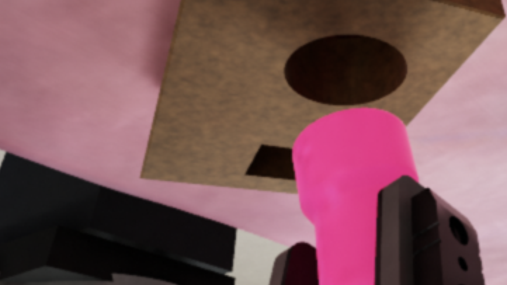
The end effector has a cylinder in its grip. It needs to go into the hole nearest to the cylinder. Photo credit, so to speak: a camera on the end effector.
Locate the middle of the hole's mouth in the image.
[346, 73]
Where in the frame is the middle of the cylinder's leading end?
[349, 139]
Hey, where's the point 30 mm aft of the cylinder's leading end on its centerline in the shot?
[370, 239]
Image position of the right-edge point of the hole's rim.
[407, 71]
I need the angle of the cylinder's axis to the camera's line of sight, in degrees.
58 degrees
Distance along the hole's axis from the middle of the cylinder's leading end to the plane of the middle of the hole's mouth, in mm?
24 mm
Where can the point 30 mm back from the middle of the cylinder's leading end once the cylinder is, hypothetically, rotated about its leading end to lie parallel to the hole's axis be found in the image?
[352, 245]
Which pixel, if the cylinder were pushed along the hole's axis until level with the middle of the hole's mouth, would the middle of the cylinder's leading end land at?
[347, 70]
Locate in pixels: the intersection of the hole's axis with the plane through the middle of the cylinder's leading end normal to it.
[348, 142]
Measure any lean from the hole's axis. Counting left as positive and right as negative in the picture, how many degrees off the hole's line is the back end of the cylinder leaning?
-8°
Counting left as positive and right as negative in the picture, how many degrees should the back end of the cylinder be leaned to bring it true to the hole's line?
8°
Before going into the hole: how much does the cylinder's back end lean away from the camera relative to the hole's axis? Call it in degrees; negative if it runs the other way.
-5
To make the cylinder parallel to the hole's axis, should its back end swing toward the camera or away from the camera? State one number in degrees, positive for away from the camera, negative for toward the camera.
5
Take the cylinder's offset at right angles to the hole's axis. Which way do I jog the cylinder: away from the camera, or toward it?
away
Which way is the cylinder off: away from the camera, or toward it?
toward
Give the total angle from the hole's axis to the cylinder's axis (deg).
10 degrees
